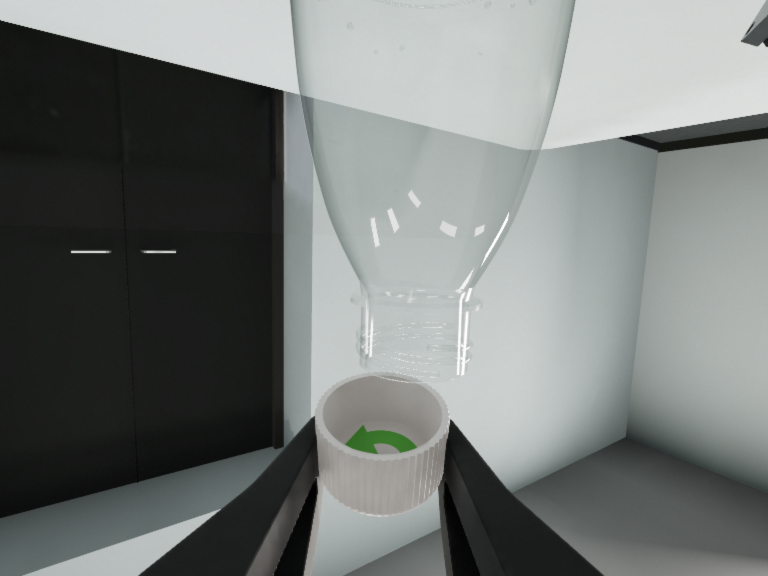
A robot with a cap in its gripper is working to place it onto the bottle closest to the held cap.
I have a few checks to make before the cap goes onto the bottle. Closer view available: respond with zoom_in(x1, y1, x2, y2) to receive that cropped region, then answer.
zoom_in(180, 216, 540, 576)
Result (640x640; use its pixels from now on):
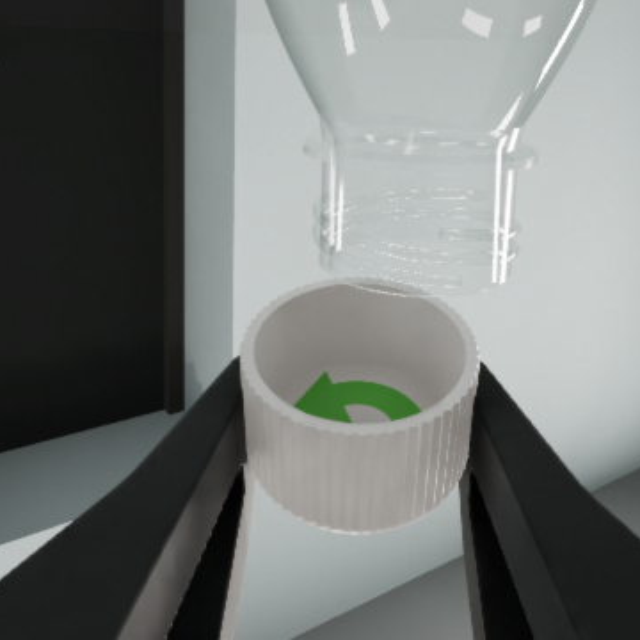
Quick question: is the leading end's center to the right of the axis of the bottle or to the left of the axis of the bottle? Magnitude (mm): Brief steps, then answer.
Leading end at [360, 344], bottle at [414, 264]
Gap along the axis ≈ 8.4 mm
Pushed straight on, it lands at [362, 283]
Its miss has a component of 51.3 px to the left
Scale that way ≈ 7.31 px/mm
Offset = 51.3 / 7.31 = 7.0 mm
So: Left, 7.0 mm
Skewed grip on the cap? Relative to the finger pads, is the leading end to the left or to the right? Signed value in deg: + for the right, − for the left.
1
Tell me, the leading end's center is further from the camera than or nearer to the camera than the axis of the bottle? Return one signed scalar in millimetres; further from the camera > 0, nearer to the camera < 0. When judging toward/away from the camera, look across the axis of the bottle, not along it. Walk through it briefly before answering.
Leading end at [360, 344], bottle at [414, 264]
Gap along the axis ≈ 8.4 mm
Pushed straight on, it lands at [362, 283]
Its miss has a component of 21.2 px nearer to the camera
Scale that way ≈ 2.39 px/mm
Offset = 21.2 / 2.39 = 8.9 mm
So: -8.9
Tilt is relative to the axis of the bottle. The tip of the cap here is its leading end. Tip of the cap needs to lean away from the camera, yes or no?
Yes
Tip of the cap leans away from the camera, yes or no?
No
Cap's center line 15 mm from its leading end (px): [357, 431]
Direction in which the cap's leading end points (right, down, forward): [0.02, -0.93, -0.37]
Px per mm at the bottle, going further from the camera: 2.2
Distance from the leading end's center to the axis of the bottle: 11.3 mm
